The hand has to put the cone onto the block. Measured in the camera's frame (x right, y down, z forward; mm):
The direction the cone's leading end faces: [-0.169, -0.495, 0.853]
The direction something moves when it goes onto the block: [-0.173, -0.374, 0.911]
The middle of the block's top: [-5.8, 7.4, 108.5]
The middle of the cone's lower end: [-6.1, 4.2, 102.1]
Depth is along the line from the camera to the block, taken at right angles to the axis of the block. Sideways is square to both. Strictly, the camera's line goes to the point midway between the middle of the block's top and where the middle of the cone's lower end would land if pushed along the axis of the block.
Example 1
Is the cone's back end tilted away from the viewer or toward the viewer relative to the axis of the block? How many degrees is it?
7 degrees away
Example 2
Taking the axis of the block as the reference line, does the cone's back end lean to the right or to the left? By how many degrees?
2 degrees left
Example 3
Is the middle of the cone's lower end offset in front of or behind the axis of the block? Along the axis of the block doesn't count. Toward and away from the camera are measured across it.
in front
